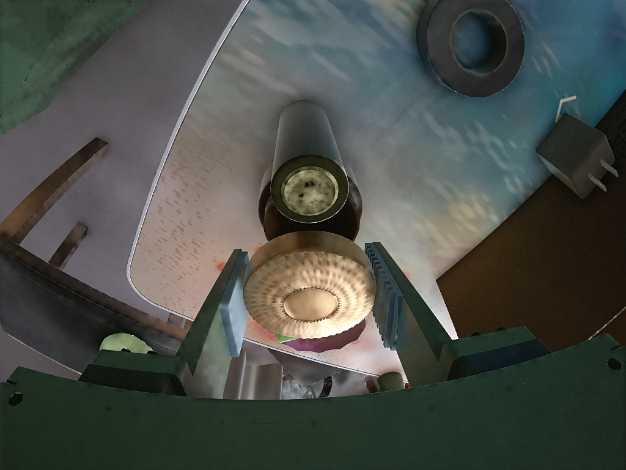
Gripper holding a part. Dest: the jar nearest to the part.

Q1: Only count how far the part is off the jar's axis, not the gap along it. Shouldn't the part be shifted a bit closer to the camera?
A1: Yes
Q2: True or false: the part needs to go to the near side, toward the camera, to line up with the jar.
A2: True
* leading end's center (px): [309, 281]
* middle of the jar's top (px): [311, 227]
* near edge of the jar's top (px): [309, 184]
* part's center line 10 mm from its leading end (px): [310, 298]
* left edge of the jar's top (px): [263, 230]
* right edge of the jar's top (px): [360, 223]
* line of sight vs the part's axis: 46°
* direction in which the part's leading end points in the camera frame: [-0.05, -0.61, 0.79]
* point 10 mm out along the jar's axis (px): [313, 240]
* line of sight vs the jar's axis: 37°
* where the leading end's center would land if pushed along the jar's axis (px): [306, 240]
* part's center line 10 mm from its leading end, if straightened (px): [310, 298]
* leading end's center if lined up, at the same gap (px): [315, 266]
